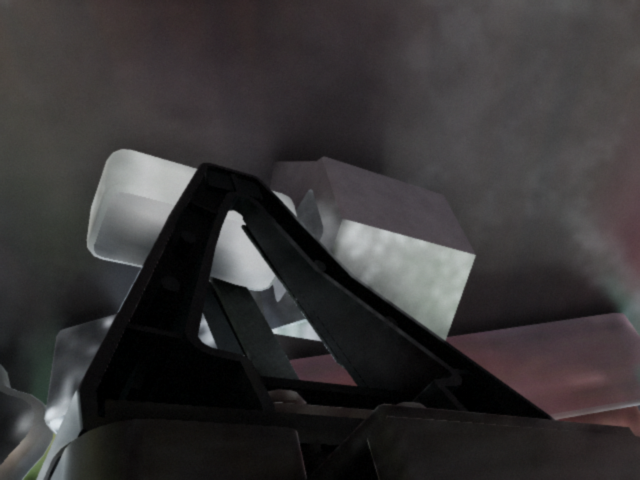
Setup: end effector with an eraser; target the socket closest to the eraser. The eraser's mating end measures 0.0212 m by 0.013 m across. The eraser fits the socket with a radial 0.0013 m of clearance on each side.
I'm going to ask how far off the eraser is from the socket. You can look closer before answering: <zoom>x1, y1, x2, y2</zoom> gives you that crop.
<zoom>10, 50, 350, 390</zoom>
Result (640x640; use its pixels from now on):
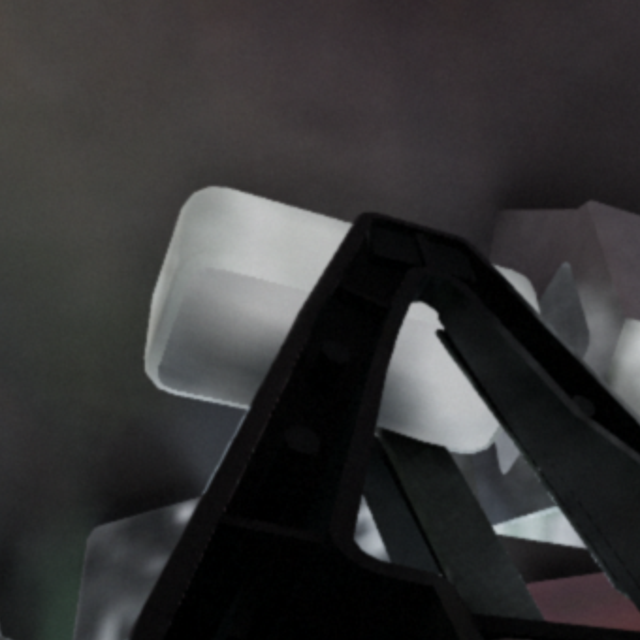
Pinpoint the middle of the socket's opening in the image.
(534, 368)
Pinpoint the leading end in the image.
(515, 370)
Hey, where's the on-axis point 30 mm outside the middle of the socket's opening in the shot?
(291, 310)
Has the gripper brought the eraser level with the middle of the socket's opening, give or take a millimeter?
yes
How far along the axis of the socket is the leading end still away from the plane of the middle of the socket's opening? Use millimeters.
1 mm
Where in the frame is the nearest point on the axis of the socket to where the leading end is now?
(529, 367)
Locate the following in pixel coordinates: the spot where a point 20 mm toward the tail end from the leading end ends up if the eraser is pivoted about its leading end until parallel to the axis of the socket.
(362, 334)
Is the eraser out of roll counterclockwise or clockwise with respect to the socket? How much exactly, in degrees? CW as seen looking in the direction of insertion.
1° clockwise
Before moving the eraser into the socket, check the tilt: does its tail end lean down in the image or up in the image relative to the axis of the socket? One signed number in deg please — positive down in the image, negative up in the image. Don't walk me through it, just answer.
0
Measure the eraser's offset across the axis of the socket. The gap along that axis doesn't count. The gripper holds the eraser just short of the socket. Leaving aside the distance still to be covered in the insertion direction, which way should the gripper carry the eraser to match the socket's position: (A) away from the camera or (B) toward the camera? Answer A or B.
B
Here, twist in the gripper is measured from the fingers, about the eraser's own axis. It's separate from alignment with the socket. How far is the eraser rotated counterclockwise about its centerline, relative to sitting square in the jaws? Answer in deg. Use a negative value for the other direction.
-1
